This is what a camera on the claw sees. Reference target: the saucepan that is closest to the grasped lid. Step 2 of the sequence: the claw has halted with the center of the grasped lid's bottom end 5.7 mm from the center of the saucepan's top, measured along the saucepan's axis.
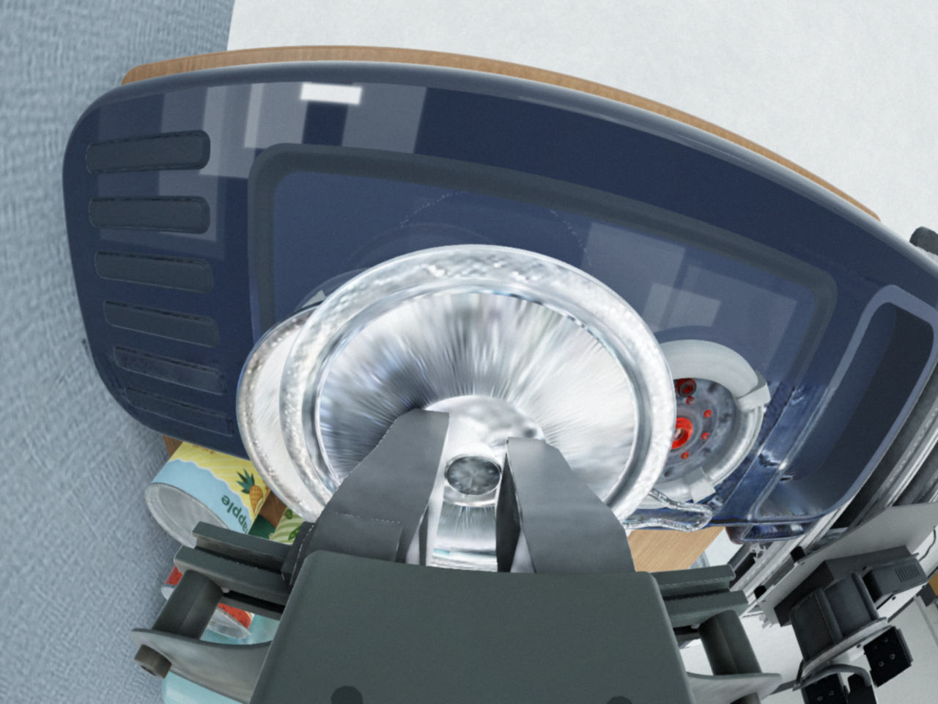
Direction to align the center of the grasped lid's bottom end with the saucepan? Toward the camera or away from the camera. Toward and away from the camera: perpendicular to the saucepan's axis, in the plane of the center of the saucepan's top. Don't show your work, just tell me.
away
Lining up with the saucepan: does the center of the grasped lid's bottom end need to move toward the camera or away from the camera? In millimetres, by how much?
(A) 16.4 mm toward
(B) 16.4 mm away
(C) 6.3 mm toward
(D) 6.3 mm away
B
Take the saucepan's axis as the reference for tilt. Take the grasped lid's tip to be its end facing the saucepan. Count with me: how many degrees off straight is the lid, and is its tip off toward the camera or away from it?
3 degrees, away from the camera.
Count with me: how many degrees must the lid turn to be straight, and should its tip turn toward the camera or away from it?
3 degrees, toward the camera.
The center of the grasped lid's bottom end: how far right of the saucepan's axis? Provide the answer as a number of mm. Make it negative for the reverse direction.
21.0
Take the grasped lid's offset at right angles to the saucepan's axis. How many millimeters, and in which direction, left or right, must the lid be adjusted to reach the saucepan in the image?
21.0 mm, left
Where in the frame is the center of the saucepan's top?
(391,461)
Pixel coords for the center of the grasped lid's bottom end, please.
(475,447)
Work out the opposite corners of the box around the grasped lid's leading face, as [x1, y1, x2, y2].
[309, 278, 645, 551]
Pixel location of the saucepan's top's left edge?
(235,421)
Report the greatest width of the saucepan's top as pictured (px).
343 px
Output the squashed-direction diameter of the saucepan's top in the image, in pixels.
254 px
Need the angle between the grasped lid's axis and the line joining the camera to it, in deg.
39°
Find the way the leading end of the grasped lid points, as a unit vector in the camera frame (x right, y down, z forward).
[0.05, -0.44, 0.90]
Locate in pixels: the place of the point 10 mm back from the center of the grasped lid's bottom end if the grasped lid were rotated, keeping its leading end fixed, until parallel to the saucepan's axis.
(473,476)
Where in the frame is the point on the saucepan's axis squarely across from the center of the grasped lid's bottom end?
(387,475)
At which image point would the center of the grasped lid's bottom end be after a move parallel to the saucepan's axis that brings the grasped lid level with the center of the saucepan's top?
(476,433)
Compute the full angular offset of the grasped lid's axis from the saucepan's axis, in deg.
3°
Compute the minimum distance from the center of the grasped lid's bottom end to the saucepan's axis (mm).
26.6 mm
